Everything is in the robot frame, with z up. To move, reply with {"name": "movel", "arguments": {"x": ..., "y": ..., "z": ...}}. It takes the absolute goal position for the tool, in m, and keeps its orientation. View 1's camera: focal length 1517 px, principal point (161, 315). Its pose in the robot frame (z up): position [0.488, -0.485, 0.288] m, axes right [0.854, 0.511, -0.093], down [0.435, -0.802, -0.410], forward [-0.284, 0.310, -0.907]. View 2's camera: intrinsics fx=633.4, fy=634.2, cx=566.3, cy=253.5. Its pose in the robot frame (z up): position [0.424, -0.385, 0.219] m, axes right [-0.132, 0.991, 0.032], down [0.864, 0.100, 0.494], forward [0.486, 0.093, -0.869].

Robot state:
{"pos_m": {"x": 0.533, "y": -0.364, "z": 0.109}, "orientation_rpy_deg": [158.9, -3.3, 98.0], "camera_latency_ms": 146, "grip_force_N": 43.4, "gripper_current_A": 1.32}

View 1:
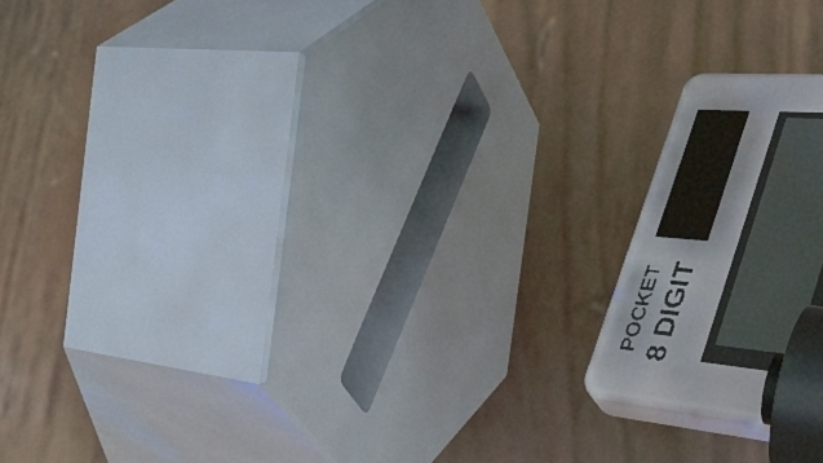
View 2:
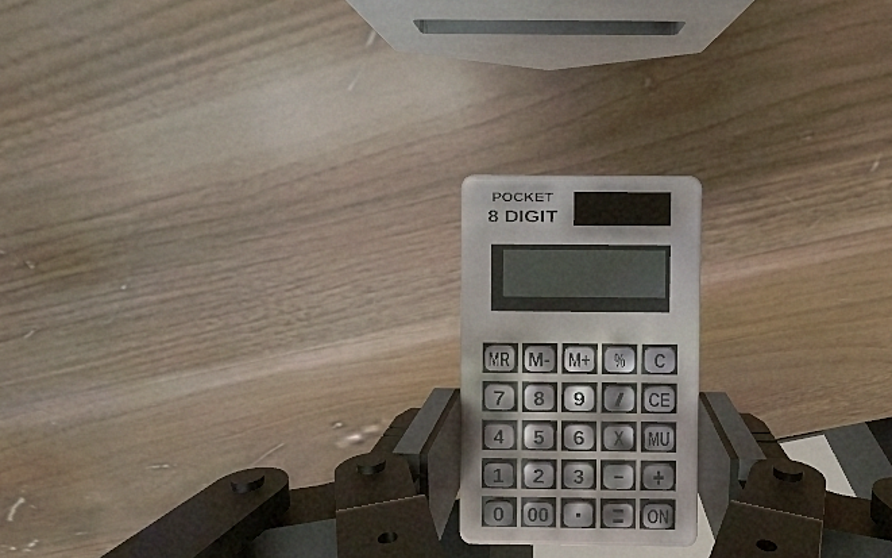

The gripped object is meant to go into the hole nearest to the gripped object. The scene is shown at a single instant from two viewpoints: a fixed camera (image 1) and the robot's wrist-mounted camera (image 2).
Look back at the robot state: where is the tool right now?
{"x": 0.533, "y": -0.364, "z": 0.109}
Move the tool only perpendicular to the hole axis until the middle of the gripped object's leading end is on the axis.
{"name": "movel", "arguments": {"x": 0.532, "y": -0.371, "z": 0.114}}
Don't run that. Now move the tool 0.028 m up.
{"name": "movel", "arguments": {"x": 0.533, "y": -0.364, "z": 0.137}}
